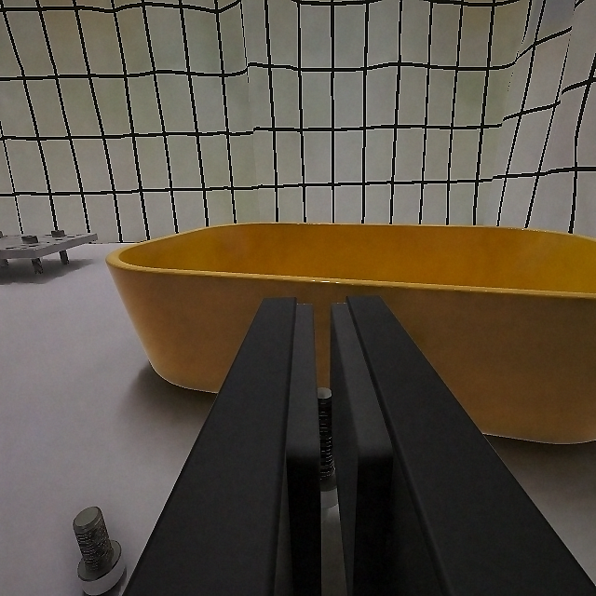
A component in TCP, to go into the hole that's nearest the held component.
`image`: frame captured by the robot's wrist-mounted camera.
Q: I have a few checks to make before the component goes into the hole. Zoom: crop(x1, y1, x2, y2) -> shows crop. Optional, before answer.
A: crop(190, 366, 420, 596)
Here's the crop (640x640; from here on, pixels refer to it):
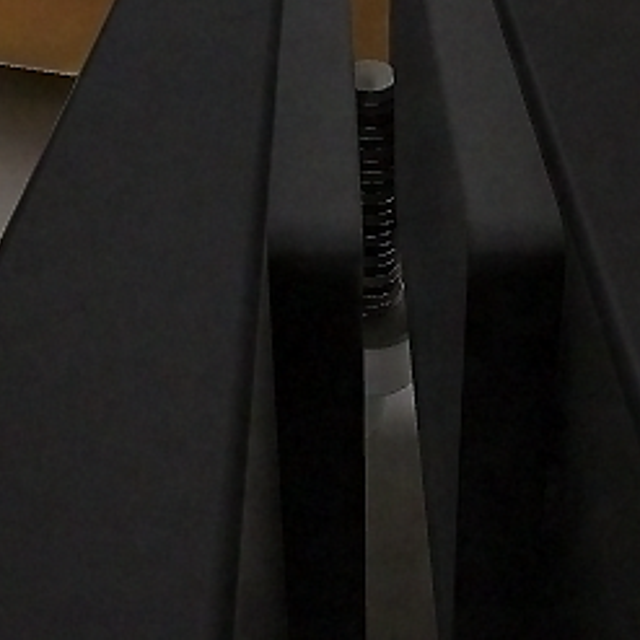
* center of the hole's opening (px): (326, 393)
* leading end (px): (371, 351)
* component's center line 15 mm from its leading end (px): (370, 200)
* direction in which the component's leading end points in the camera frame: [0.03, 0.95, 0.32]
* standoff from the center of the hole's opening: 8.6 mm
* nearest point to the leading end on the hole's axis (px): (326, 317)
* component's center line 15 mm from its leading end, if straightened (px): (374, 201)
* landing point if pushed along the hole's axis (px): (370, 428)
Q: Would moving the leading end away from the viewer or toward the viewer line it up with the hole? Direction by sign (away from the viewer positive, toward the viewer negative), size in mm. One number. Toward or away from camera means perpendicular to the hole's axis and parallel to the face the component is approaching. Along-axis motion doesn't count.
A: 2.9
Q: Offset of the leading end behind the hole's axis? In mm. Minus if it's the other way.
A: -2.9
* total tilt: 1 deg
